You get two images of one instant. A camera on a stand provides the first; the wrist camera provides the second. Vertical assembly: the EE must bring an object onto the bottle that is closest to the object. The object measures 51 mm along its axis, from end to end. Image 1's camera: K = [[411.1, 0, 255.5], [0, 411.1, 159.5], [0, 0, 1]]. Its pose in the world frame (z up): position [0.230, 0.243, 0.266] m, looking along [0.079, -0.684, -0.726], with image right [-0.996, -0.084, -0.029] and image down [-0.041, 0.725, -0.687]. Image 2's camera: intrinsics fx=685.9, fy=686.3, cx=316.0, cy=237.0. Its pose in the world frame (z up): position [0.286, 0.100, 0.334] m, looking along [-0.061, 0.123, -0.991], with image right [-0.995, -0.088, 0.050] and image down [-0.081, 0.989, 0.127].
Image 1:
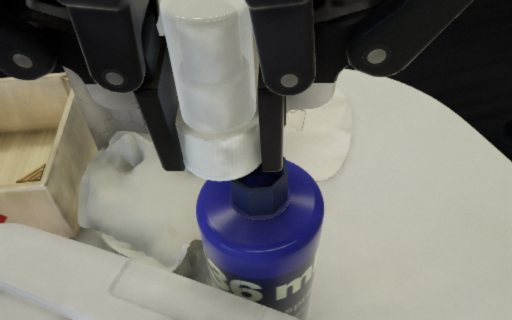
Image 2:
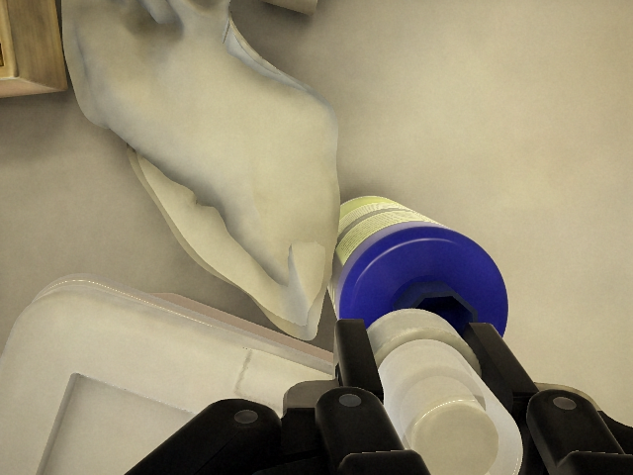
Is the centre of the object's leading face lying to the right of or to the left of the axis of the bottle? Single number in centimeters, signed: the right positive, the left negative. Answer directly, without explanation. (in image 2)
-1.09
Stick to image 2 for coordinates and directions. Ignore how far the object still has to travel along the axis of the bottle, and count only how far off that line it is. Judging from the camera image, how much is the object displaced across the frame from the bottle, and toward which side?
10.9 mm toward the left
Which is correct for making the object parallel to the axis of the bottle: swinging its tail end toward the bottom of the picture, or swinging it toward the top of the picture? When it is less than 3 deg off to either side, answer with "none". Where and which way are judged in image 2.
none
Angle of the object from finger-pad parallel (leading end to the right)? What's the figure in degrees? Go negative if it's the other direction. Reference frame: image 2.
0
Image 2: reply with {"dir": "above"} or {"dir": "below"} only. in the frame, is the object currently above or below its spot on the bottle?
{"dir": "below"}
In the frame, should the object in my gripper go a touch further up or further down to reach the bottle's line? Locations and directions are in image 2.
up
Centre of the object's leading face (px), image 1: (224, 149)
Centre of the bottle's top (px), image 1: (258, 168)
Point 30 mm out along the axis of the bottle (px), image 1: (256, 102)
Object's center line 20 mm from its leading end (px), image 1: (218, 100)
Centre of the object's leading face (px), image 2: (409, 363)
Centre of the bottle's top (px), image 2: (440, 329)
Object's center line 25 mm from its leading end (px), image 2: (430, 400)
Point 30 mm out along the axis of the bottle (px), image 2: (470, 364)
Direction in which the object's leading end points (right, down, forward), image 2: [-0.05, -0.13, 0.99]
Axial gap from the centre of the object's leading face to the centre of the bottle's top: 1.47 cm
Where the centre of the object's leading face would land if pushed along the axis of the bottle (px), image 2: (399, 346)
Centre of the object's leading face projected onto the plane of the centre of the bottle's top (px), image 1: (227, 178)
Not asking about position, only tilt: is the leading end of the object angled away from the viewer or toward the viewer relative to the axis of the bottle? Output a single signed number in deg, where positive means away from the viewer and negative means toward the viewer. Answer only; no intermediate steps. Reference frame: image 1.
0
